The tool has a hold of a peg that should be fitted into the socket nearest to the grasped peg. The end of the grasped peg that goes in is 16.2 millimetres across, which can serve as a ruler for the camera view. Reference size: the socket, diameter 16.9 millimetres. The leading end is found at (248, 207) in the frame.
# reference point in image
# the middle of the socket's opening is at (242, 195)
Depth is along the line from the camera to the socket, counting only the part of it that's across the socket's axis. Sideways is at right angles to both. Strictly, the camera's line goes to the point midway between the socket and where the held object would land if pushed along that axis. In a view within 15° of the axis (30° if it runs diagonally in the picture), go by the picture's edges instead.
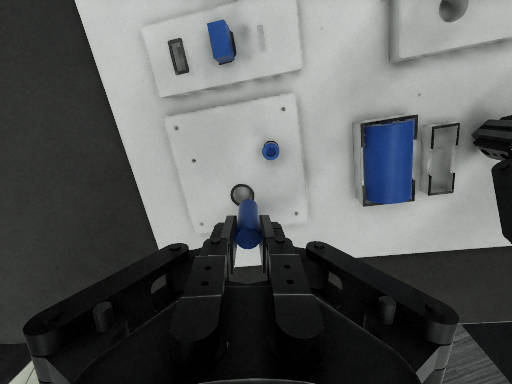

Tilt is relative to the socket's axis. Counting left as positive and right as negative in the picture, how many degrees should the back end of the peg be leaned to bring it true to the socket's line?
7°

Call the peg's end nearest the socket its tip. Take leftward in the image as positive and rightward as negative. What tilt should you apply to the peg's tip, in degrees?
-7°

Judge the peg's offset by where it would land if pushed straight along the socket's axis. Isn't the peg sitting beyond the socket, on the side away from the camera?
Yes

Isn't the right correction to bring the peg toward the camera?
Yes

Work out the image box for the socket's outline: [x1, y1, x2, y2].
[233, 186, 251, 204]

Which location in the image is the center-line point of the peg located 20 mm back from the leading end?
(248, 218)

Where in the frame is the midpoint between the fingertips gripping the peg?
(248, 232)

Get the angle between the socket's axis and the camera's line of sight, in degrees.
22

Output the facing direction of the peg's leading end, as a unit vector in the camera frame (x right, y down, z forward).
[-0.02, -0.33, 0.94]

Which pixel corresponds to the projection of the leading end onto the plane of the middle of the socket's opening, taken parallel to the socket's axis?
(250, 201)

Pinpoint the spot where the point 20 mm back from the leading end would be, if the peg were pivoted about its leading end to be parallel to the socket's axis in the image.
(244, 217)

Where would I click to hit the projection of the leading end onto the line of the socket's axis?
(239, 201)
